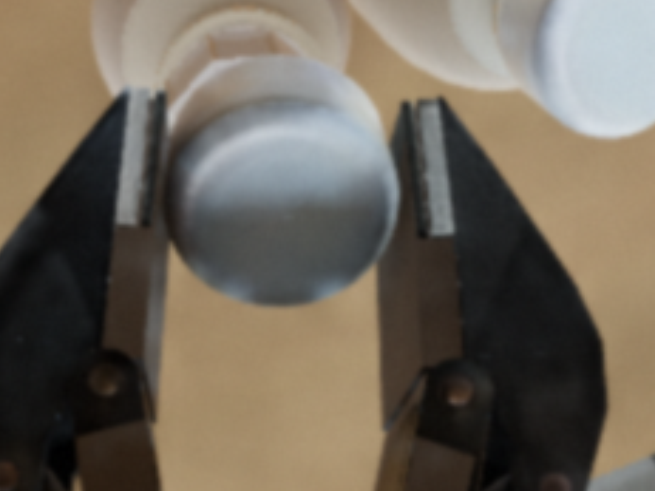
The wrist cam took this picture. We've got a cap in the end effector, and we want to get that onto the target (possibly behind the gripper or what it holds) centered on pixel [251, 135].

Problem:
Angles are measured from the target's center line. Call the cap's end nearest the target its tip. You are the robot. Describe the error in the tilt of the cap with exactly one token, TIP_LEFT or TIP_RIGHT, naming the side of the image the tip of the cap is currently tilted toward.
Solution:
TIP_RIGHT

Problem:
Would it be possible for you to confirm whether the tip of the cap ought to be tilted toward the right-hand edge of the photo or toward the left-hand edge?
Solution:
It ought to be tilted toward the left-hand edge.

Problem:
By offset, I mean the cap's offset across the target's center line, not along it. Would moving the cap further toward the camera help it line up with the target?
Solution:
Yes

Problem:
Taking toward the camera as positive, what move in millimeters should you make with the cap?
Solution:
2 mm

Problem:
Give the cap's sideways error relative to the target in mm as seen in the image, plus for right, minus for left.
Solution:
+3 mm

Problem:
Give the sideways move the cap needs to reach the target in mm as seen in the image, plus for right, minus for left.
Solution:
-3 mm
